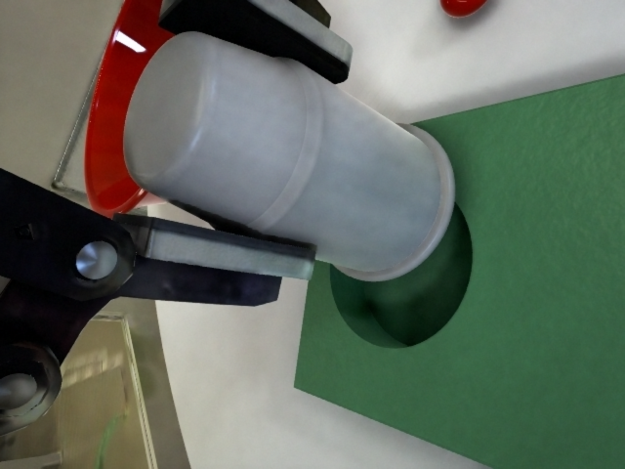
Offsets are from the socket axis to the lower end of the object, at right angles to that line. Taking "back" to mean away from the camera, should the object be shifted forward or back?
forward

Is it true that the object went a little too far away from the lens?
Yes

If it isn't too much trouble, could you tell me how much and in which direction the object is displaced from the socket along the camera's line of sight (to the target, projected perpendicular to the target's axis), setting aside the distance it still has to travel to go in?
6.6 mm away from the camera

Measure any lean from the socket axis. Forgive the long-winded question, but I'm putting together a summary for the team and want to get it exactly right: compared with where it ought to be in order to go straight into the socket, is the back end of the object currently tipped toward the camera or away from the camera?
Toward

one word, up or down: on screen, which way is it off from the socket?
up

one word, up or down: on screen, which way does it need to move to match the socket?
down

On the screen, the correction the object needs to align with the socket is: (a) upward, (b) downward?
(b) downward
